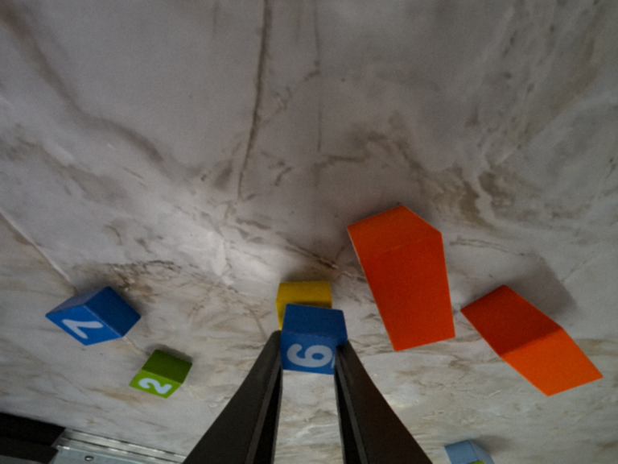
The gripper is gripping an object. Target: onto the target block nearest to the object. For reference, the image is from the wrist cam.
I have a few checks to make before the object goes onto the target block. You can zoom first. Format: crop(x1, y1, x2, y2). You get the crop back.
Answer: crop(240, 250, 380, 390)
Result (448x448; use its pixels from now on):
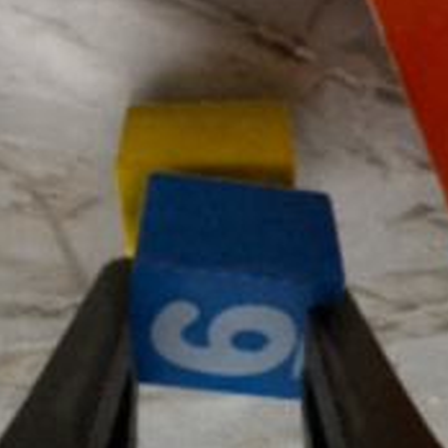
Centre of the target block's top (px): (207, 228)
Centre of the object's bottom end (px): (226, 241)
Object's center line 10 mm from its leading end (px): (225, 301)
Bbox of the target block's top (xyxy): [111, 164, 296, 284]
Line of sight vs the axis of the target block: 52°
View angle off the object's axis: 52°
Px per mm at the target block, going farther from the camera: 4.1
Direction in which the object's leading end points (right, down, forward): [0.02, -0.43, 0.90]
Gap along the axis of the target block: 3.4 mm
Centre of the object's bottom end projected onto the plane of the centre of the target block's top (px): (226, 222)
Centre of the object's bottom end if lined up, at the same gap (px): (207, 247)
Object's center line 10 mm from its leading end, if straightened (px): (226, 302)
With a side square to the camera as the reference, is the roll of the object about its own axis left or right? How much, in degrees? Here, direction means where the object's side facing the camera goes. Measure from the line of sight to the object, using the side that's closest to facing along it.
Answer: 8° right
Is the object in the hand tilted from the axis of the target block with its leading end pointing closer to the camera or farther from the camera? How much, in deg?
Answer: 1° farther
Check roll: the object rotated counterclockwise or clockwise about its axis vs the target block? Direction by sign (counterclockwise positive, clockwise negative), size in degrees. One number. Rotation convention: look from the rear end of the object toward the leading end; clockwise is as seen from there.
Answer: -11
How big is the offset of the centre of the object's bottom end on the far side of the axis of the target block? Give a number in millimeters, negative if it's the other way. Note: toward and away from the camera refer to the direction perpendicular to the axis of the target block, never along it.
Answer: -1.6
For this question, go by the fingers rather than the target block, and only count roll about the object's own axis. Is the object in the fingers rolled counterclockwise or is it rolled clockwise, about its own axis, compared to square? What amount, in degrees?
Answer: 9° clockwise
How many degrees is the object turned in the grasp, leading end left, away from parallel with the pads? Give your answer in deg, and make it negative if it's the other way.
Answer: -1
